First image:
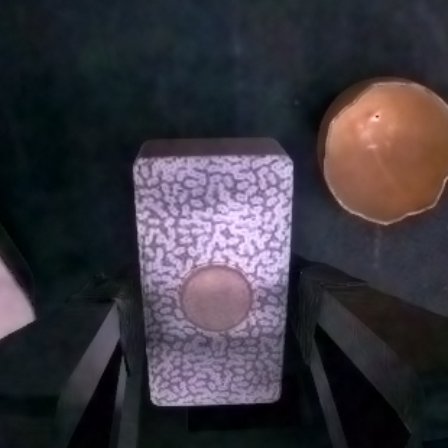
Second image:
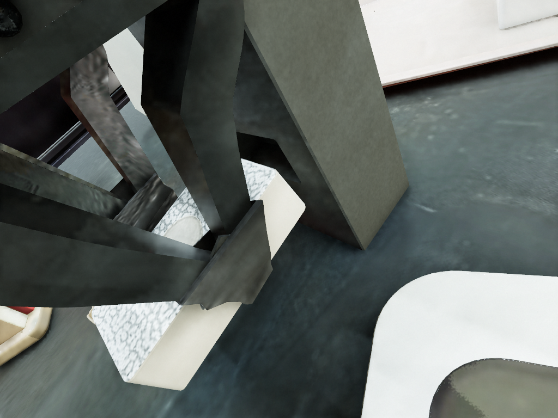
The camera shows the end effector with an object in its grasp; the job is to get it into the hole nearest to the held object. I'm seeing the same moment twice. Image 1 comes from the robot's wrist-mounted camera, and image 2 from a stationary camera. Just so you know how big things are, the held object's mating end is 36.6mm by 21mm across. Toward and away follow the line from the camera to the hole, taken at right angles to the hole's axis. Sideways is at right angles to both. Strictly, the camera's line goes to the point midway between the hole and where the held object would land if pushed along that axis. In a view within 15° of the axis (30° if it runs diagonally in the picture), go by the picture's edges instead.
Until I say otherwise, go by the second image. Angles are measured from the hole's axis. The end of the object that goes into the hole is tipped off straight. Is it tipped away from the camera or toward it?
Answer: toward
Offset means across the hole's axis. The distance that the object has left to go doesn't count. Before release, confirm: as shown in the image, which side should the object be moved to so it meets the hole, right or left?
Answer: Left
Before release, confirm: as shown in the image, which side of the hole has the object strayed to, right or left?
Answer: Right
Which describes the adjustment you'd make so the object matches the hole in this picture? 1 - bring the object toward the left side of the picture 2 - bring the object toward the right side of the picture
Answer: 1
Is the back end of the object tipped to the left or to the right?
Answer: right
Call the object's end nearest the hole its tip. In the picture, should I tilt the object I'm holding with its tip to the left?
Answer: No
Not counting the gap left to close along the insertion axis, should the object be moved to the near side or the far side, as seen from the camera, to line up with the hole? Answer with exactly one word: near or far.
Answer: far
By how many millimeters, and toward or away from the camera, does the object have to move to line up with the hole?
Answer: 8.1 mm away from the camera.
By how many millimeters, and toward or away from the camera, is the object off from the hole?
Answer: 8.1 mm toward the camera.
